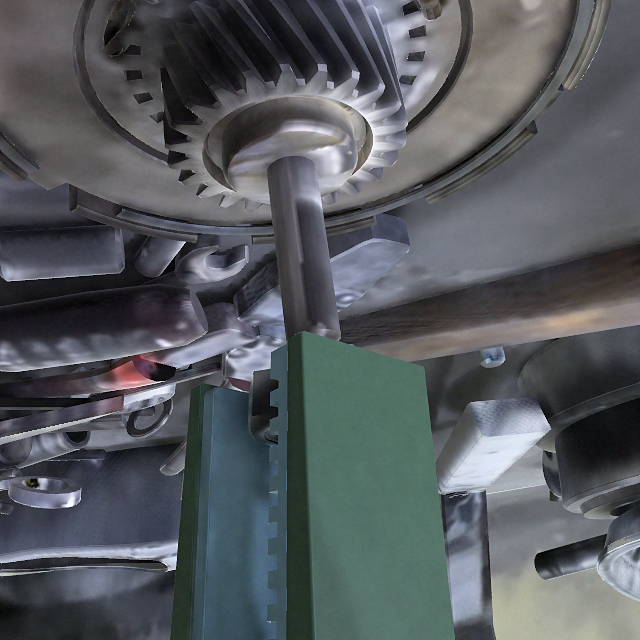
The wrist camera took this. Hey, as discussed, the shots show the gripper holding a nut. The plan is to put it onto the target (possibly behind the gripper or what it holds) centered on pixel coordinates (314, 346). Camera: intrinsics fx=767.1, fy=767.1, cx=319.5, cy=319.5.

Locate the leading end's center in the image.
[304, 384]
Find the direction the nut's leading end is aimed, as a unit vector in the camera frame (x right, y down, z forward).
[0.00, -0.91, 0.42]
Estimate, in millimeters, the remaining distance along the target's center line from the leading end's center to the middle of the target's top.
6.9 mm
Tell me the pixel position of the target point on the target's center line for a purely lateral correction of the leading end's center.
[319, 385]
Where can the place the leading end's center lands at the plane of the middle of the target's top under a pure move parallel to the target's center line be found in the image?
[299, 344]
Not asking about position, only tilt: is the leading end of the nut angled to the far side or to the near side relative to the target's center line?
Far side
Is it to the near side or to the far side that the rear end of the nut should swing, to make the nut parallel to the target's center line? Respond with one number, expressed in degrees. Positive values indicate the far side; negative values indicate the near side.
2
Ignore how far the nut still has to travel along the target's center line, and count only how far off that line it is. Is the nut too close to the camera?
Yes.
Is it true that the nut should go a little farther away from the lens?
Yes
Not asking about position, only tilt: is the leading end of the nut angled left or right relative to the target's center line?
Right
